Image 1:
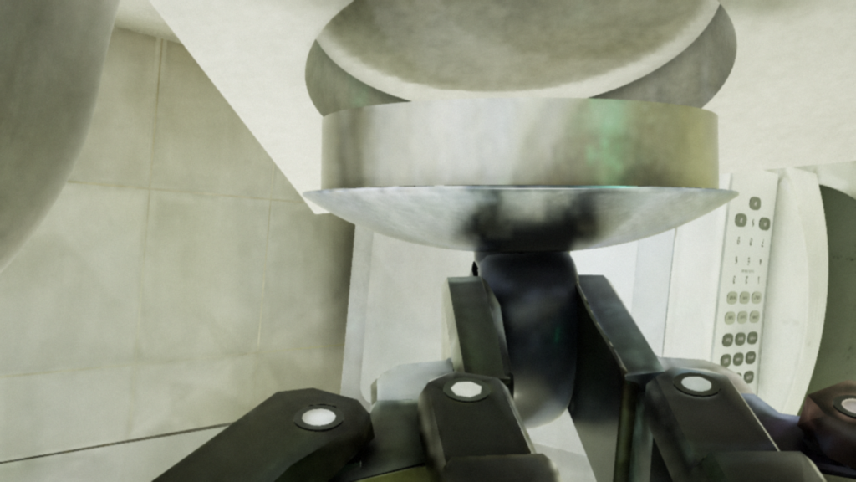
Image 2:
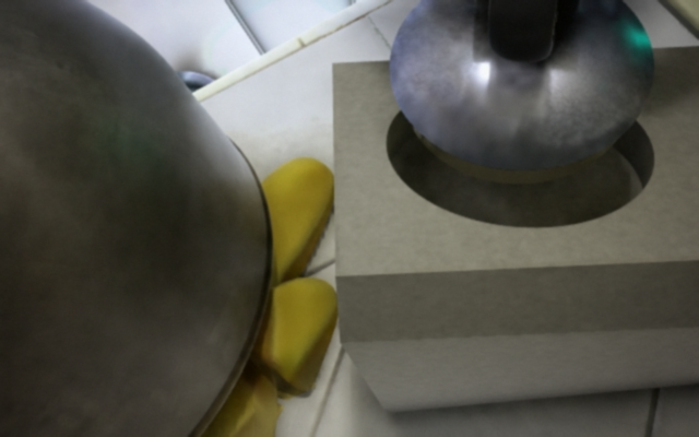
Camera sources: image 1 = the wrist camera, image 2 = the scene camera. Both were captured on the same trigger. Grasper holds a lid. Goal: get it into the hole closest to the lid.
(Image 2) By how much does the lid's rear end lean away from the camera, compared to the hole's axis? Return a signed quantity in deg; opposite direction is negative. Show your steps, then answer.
If it were straight, the lid would be seen about 59° from end-on
It's seen about 38° from end-on
Its rear end leans 59 - 38 = 21° closer to the camera, so its leading end points farther from the camera
So: -21
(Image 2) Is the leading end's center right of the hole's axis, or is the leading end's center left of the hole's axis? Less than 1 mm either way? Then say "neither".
Left
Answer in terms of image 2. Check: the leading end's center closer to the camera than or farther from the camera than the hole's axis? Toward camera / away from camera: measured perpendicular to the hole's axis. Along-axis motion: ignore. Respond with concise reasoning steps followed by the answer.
Image 2: leading end at [515, 87], hole at [516, 141]
Image 1: leading end at [516, 122], hole at [517, 81]
Let g be the gap along the axis, d the offset away from image 2's camera, and s the offset to the right in image 2
s ≈ -2.3 mm
In image 2 it looks 16.2 mm out along the axis: 0.83 g + 0.56 d = 16.2
In image 1 it looks 7.0 mm out along the axis: 0.87 g - 0.49 d + 0.09 s = 7.0
Solving: g = 13.4 mm, d = 9.1 mm
So: Farther
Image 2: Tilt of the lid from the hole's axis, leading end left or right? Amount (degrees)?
0°
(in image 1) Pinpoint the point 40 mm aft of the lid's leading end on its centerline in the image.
[516, 352]
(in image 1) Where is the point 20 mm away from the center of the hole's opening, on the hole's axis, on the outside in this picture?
[524, 178]
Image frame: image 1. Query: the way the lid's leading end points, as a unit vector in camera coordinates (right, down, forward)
[0.00, -1.00, -0.01]
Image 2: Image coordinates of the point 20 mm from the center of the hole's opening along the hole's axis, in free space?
[523, 84]
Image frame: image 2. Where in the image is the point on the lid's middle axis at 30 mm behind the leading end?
[522, 17]
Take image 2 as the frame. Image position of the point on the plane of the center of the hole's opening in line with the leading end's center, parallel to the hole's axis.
[511, 124]
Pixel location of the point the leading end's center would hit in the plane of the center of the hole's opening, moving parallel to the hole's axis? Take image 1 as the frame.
[512, 55]
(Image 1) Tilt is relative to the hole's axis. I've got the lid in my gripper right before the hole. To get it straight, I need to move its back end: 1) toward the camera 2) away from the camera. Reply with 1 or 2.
1
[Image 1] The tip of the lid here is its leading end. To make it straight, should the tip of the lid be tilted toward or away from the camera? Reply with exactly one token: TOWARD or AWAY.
AWAY
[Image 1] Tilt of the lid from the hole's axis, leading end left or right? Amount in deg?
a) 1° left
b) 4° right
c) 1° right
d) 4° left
b
